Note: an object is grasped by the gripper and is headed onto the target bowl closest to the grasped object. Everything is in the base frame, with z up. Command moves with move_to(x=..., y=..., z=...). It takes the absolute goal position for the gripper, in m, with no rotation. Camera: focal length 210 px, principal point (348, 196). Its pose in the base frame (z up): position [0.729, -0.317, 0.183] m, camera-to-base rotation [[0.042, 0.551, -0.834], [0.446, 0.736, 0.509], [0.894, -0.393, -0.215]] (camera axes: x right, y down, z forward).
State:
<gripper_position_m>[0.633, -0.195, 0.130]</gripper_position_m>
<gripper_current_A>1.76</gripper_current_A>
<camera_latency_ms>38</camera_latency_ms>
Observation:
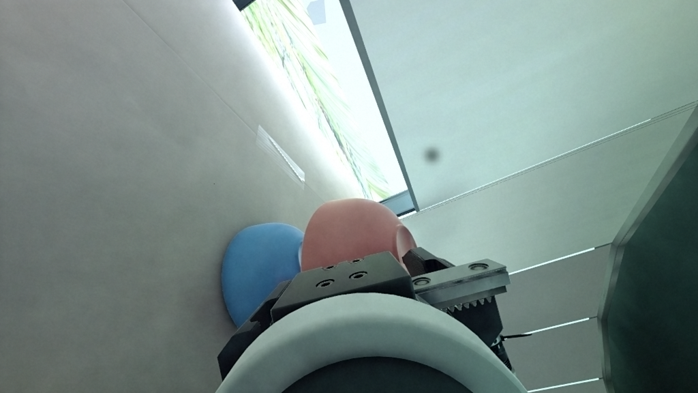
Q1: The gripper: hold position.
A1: move_to(x=0.633, y=-0.195, z=0.130)
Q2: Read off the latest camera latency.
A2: 38 ms
